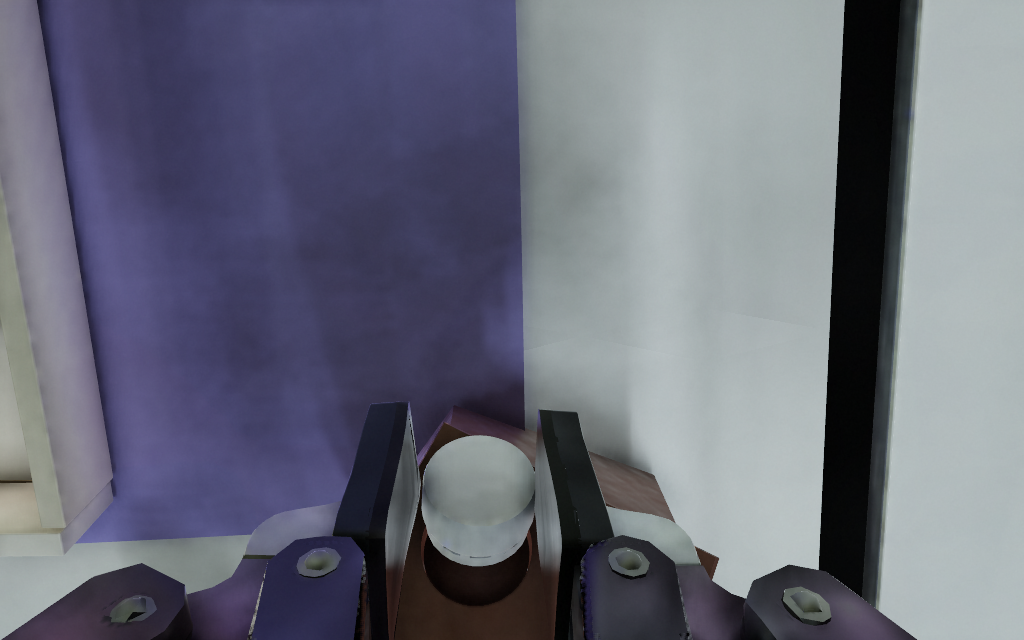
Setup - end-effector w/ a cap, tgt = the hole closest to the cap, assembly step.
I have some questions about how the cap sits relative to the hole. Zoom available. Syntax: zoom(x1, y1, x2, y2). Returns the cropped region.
zoom(350, 370, 620, 640)
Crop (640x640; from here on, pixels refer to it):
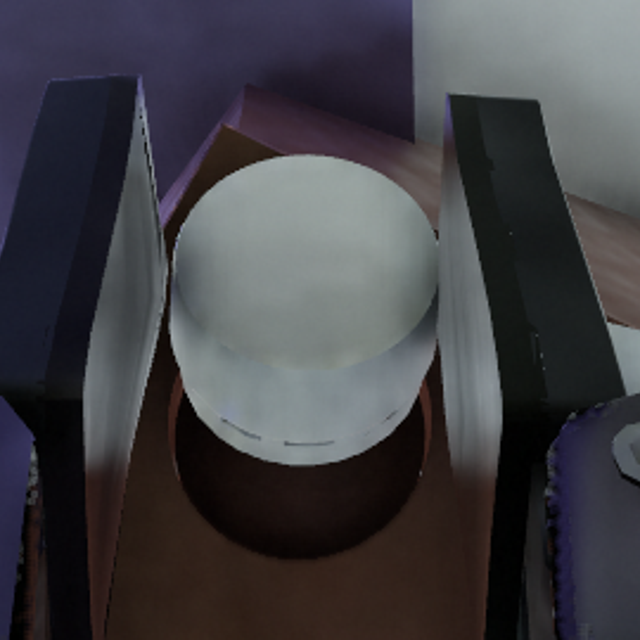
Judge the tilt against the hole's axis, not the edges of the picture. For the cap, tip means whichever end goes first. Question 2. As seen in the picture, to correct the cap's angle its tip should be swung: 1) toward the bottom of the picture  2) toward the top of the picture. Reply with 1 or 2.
2
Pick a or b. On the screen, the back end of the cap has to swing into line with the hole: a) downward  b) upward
a
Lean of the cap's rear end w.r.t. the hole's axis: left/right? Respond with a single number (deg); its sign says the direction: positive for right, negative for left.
+1
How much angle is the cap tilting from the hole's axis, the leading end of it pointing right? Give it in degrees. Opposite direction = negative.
-1
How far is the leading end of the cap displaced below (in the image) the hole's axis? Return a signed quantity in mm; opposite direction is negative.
-4
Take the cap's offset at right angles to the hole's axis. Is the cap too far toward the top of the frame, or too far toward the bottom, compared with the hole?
Too far toward the top
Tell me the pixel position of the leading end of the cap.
(302, 354)
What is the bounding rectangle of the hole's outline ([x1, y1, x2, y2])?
[168, 287, 430, 559]
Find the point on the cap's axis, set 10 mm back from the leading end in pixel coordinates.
(307, 281)
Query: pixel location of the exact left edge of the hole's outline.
(168, 417)
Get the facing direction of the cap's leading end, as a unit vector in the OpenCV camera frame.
[-0.07, 0.77, 0.64]
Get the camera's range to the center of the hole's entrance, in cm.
15.1 cm
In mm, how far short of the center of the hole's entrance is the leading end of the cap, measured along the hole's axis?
Hard to tell when looking along the axis: roughly 0 to 15 mm. A look from the side would help.
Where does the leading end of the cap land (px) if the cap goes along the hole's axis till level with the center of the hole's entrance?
(302, 374)
